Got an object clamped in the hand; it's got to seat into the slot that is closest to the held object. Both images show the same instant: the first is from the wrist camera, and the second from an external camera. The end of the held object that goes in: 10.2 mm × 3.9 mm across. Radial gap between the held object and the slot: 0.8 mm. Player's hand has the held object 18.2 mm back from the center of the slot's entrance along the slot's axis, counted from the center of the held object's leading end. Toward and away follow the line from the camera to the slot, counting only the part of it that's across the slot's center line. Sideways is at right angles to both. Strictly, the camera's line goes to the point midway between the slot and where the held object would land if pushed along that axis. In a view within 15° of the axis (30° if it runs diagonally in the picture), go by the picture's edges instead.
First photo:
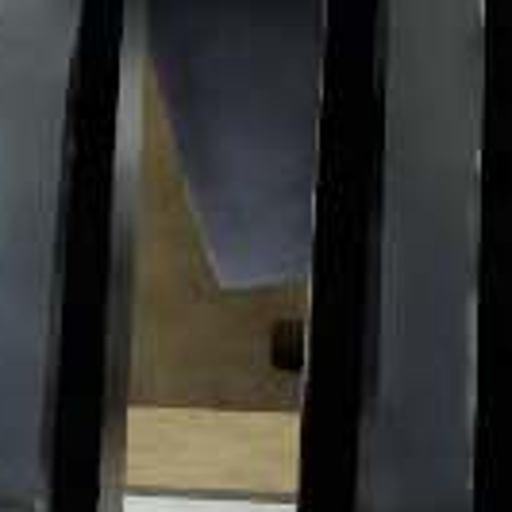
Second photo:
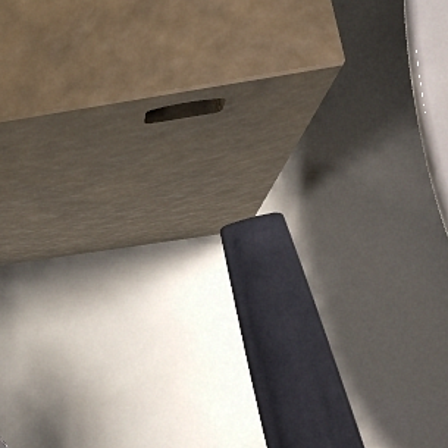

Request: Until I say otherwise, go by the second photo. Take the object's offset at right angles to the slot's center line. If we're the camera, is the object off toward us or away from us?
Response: away from us

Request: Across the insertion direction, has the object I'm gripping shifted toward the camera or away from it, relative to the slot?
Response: It has shifted away from the camera.

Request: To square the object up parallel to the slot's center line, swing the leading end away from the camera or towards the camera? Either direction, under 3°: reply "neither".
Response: Towards

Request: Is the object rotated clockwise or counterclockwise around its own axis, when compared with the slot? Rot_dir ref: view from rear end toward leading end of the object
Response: Counterclockwise

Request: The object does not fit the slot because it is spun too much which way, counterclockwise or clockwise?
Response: counterclockwise

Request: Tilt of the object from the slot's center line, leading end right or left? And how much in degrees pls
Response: 4° left

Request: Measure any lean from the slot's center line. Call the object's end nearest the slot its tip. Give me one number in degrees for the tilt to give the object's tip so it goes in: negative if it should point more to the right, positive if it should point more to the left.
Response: -4°

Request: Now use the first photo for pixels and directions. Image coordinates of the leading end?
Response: (268, 266)

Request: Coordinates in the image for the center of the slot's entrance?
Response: (333, 349)

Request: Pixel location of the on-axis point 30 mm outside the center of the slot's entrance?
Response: (347, 232)

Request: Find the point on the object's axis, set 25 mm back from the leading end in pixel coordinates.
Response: (264, 209)

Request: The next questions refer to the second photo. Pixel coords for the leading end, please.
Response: (249, 219)

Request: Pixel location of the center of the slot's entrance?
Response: (184, 110)

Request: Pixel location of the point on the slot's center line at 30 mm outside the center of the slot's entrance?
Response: (219, 301)

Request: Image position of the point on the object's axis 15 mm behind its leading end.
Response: (275, 311)

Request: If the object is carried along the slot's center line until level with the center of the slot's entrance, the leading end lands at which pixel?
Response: (227, 106)

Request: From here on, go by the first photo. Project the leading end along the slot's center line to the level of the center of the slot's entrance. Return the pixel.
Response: (264, 335)
